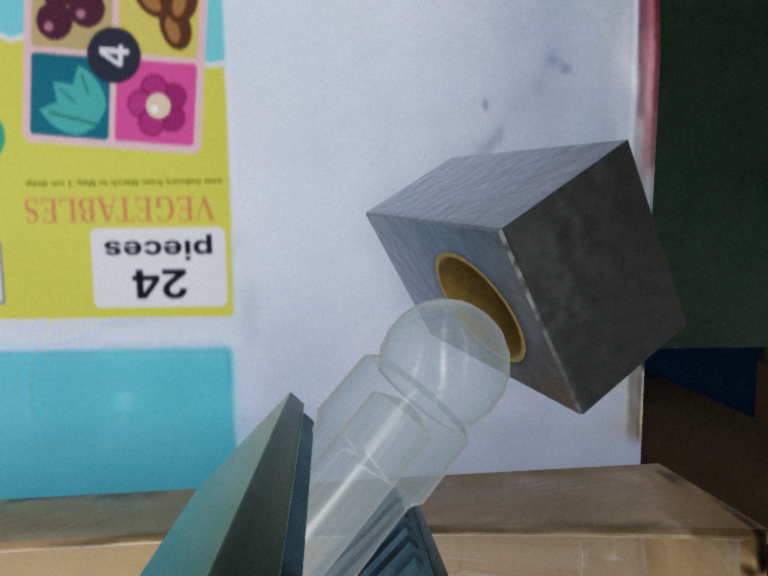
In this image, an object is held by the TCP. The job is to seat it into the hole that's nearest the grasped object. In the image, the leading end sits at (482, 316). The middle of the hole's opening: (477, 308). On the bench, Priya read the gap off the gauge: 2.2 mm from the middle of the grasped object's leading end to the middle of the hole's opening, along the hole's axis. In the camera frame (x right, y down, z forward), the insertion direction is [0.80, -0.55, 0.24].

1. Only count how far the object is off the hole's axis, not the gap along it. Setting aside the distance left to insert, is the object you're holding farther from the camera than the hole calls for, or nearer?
Nearer

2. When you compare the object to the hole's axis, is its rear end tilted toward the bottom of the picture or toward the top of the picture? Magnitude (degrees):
down, 13 deg
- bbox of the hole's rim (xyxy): [438, 256, 521, 357]
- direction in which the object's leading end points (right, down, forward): [0.65, -0.72, 0.25]
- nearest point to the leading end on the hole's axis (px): (468, 314)
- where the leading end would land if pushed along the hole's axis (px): (491, 309)
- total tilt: 13 deg
